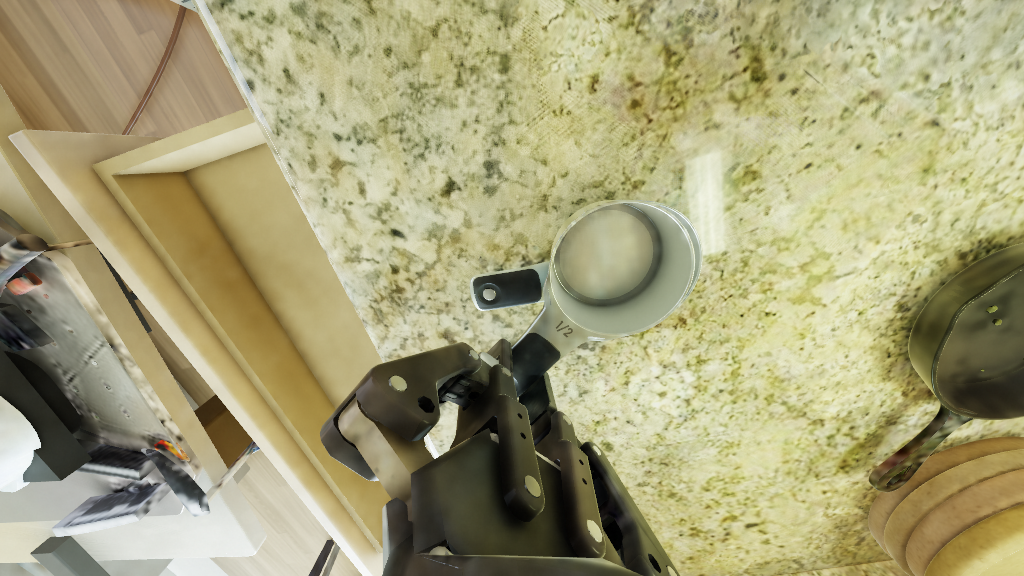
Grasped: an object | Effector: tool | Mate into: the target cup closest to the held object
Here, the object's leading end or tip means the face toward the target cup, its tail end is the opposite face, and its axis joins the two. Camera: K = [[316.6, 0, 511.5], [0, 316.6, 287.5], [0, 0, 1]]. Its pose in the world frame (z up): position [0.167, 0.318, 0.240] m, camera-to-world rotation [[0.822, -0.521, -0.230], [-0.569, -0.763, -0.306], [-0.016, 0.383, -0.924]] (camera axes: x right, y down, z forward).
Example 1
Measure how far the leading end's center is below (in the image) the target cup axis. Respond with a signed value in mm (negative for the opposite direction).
-11
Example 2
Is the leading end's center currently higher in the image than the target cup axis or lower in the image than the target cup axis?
higher
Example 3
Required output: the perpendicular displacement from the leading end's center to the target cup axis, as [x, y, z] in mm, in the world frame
[10.8, -21.4, 0.0]
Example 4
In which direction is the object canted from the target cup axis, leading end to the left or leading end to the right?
right
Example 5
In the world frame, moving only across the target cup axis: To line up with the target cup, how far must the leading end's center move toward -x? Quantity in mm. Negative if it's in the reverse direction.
-11
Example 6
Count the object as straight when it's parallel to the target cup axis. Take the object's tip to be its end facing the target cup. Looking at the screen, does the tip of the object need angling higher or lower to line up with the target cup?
Higher
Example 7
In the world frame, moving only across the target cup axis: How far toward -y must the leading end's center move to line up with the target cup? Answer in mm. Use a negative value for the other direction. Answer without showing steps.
21
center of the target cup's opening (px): [633, 270]
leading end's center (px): [605, 256]
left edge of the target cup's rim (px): [567, 269]
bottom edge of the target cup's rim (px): [624, 327]
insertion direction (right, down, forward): [0.02, -0.38, 0.92]
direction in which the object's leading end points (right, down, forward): [0.06, -0.34, 0.94]
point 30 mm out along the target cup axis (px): [651, 288]
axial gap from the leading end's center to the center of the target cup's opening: 8 mm
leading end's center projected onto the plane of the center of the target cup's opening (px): [602, 252]
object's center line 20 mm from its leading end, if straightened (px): [614, 267]
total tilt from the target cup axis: 3.3°
